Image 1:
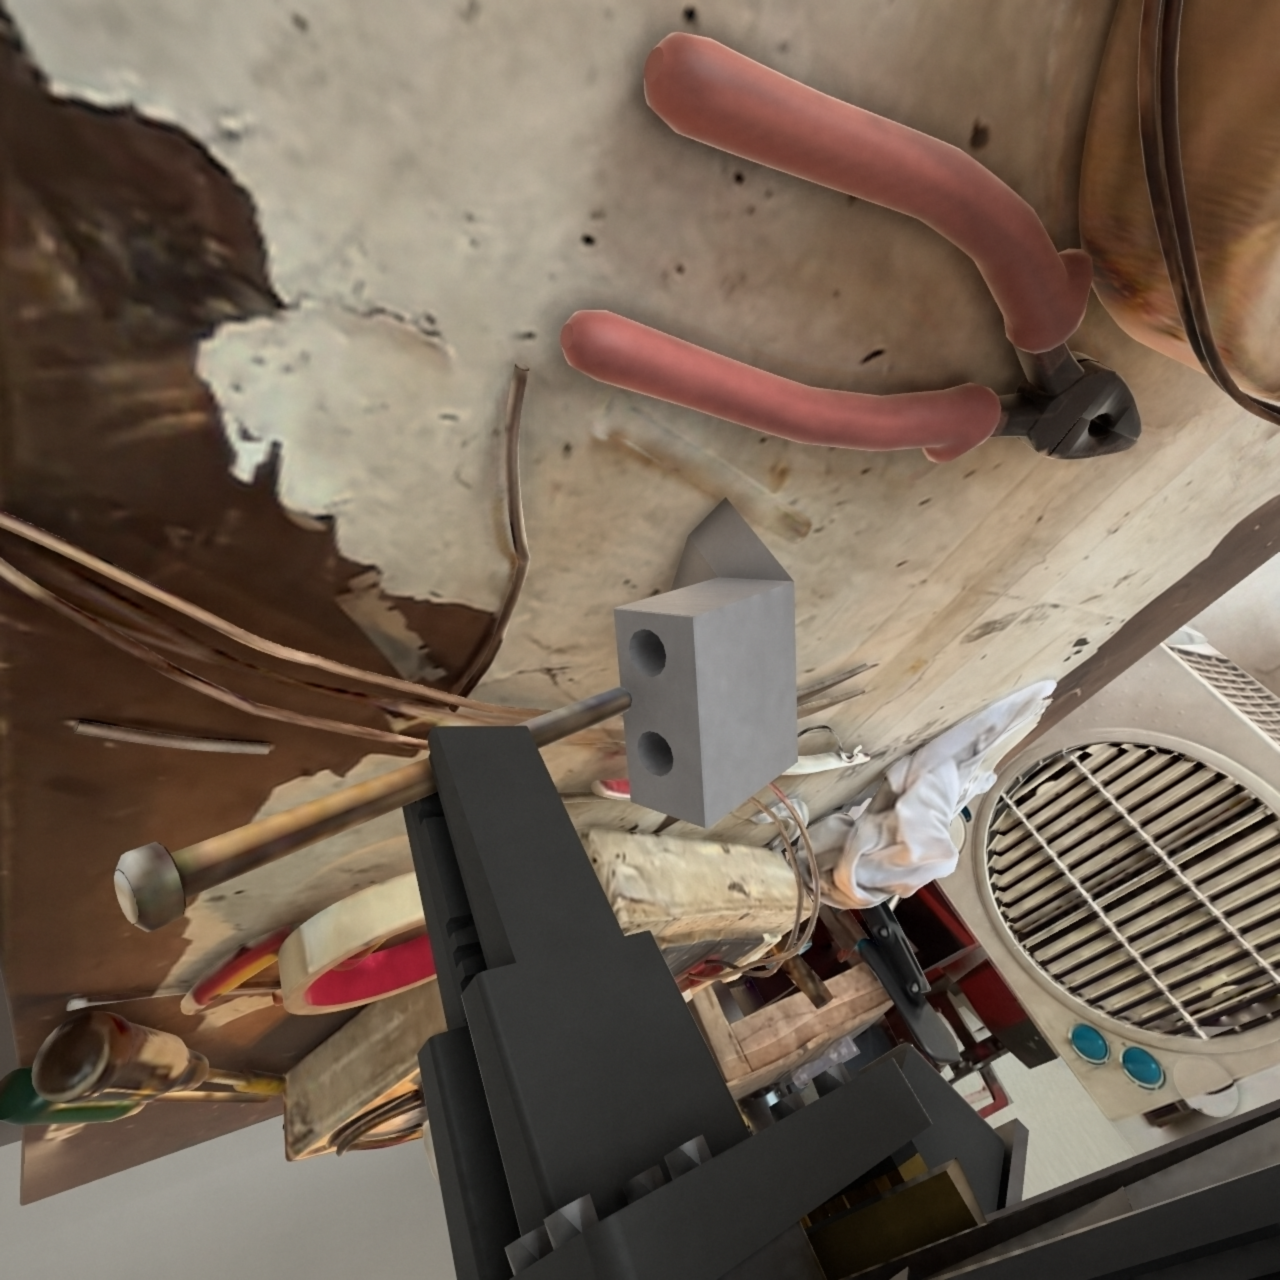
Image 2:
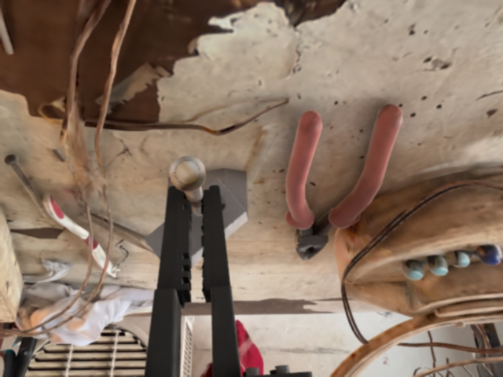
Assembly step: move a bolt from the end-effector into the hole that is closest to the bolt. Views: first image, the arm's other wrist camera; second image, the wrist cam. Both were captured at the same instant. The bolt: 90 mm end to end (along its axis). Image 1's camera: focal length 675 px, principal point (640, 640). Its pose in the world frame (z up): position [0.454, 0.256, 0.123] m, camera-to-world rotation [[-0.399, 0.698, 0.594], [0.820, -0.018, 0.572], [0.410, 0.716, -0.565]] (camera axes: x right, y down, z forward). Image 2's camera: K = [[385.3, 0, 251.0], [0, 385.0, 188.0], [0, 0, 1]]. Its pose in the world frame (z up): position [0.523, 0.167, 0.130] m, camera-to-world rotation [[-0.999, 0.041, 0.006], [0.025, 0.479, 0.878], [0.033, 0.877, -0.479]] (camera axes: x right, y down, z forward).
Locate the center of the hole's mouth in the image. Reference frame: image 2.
(215, 203)
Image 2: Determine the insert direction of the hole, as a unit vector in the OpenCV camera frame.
[0.01, 0.19, 0.98]
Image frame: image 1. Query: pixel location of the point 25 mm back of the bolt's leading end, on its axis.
(542, 731)
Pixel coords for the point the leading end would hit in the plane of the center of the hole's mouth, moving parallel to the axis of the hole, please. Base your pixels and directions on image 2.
(201, 212)
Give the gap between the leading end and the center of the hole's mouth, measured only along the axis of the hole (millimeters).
7.6
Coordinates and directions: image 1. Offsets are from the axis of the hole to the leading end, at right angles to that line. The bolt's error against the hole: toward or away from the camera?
Away
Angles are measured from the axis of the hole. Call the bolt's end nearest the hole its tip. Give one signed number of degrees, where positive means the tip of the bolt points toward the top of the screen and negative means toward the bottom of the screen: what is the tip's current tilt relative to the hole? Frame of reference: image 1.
-2
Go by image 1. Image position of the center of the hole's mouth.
(647, 653)
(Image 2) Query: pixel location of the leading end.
(199, 210)
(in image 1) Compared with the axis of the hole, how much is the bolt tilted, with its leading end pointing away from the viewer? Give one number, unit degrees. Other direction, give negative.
6
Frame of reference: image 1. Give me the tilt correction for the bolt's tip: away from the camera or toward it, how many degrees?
Toward the camera, 6°
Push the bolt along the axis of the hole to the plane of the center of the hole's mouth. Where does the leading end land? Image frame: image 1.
(647, 688)
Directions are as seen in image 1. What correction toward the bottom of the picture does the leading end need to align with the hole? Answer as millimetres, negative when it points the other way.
-7.1
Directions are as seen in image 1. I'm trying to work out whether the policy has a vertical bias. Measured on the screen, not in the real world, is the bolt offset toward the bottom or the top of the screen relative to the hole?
Bottom
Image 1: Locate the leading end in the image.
(624, 698)
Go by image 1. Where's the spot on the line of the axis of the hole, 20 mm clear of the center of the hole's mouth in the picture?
(581, 678)
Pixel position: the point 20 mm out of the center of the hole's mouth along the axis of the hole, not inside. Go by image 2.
(210, 196)
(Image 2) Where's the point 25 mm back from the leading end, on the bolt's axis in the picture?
(197, 204)
